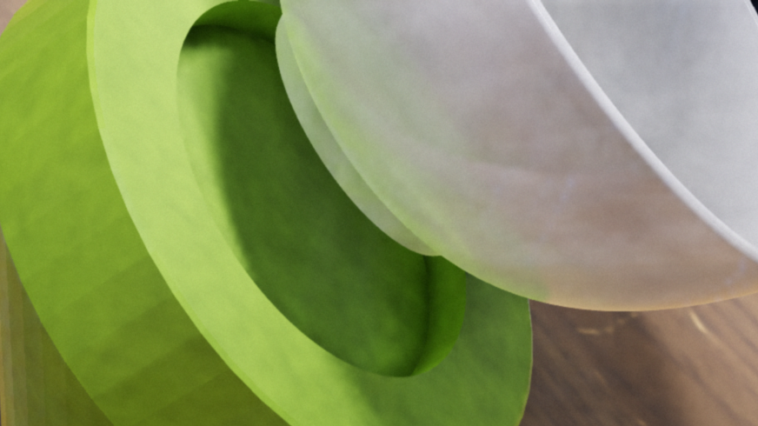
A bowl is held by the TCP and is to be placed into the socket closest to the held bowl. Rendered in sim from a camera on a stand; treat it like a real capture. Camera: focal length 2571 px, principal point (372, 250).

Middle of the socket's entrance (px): (327, 185)
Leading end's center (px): (368, 131)
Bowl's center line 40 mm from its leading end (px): (527, 26)
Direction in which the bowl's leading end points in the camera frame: [-0.78, 0.50, 0.38]
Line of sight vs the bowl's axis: 68.8 degrees
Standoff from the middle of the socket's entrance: 4.6 mm
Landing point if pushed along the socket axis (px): (351, 141)
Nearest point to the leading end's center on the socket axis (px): (344, 174)

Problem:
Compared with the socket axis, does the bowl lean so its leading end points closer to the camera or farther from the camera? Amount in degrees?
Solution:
Closer, 8.3 degrees

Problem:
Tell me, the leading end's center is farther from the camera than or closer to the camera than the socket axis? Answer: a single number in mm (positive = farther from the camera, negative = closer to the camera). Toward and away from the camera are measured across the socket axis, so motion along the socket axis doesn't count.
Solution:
17.0

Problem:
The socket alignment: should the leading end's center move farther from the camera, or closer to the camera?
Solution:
Closer

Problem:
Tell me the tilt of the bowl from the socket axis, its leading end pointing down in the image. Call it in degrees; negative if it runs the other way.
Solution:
1.1
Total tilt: 8.3 degrees
